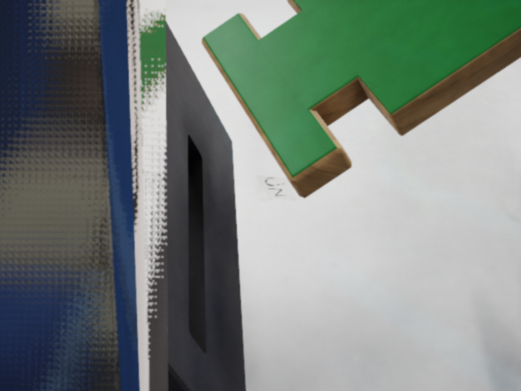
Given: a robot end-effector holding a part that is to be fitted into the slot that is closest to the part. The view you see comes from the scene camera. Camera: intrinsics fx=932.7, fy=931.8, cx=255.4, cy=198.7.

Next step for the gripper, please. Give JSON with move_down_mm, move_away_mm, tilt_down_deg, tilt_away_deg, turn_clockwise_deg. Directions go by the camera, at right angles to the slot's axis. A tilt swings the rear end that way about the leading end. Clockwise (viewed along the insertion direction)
{"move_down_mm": 26.3, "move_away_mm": 14.0, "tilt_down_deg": 16, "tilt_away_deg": -9, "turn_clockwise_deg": 0}

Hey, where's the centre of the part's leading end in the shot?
[245, 112]

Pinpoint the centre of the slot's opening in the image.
[196, 234]

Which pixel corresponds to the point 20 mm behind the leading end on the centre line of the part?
[312, 66]

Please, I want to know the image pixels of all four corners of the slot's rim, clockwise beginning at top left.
[187, 132], [202, 156], [206, 355], [188, 332]

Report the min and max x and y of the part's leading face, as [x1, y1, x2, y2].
[200, 41, 301, 200]

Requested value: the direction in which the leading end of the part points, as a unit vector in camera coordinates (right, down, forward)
[-0.83, 0.55, 0.06]

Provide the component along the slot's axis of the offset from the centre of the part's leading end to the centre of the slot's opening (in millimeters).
26.1

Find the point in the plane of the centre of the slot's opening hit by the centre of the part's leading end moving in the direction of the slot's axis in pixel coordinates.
[150, 143]

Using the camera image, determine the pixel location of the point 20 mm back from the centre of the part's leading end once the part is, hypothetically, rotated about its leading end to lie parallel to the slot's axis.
[321, 86]
